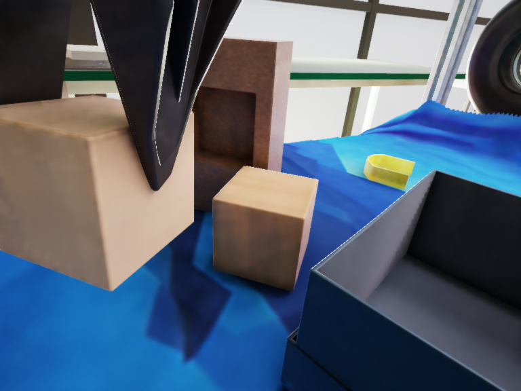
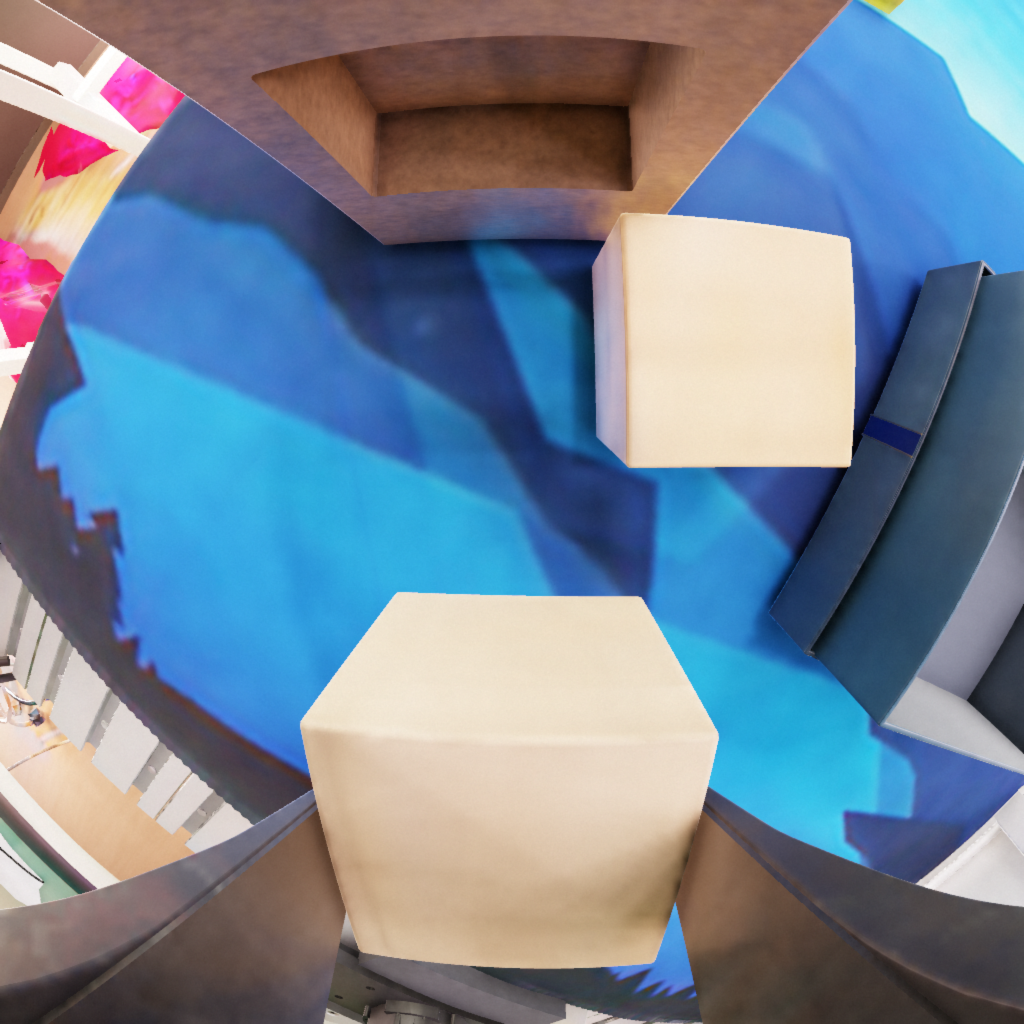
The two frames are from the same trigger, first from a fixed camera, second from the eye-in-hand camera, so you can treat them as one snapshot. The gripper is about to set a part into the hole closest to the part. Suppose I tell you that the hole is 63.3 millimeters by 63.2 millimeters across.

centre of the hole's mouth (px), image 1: (217, 129)
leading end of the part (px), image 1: (145, 160)
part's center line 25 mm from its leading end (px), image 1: (109, 174)
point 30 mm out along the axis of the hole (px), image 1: (198, 139)
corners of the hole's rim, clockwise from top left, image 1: (180, 83), (256, 93), (252, 172), (185, 158)
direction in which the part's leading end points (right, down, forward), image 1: [0.33, -0.37, 0.87]
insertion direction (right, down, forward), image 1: [0.34, -0.44, 0.83]
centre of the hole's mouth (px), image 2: (488, 132)
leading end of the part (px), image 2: (513, 647)
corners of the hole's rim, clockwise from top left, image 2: (248, 76), (707, 49), (632, 191), (372, 197)
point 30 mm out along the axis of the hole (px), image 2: (487, 283)
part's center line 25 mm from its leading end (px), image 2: (512, 756)
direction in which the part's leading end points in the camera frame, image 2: [0.01, -0.98, -0.18]
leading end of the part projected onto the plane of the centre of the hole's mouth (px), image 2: (515, 111)
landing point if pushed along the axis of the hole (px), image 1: (223, 119)

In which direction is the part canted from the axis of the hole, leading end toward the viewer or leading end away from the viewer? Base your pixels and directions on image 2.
away

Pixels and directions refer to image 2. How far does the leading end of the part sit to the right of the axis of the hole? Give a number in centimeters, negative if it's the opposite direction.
0.46

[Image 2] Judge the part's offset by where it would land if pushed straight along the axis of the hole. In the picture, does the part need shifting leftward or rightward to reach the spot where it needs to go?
It needs shifting leftward.

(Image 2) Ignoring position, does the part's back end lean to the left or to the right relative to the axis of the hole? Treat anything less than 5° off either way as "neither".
neither

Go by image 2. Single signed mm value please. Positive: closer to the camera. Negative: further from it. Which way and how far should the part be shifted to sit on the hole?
-9.0

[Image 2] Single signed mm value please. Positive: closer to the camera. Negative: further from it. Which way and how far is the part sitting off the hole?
9.0

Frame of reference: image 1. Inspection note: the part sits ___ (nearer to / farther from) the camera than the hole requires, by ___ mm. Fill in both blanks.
Nearer to, 9.1 mm

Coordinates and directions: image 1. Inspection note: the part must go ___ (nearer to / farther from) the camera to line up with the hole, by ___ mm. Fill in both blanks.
Farther from, 9.1 mm
